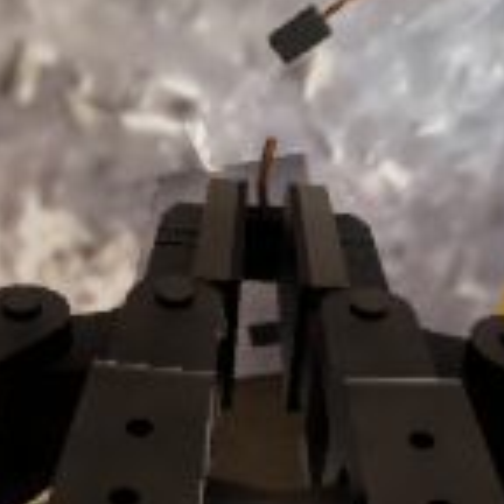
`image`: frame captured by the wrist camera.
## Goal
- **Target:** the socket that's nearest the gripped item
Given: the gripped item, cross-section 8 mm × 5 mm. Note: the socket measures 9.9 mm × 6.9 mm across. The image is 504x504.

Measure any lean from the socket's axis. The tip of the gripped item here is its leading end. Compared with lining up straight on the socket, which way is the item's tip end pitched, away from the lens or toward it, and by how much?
Away from the lens, 5°
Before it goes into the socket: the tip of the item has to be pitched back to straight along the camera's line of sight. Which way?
Toward the lens
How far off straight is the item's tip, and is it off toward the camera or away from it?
5°, away from the camera
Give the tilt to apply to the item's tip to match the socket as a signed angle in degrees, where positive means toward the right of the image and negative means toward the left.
+15°
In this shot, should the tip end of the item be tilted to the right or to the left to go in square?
It should be tilted to the right.
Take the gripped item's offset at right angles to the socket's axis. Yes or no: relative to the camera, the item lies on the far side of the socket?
Yes
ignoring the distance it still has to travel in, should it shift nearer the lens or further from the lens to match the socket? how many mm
nearer the lens, 3.0 mm
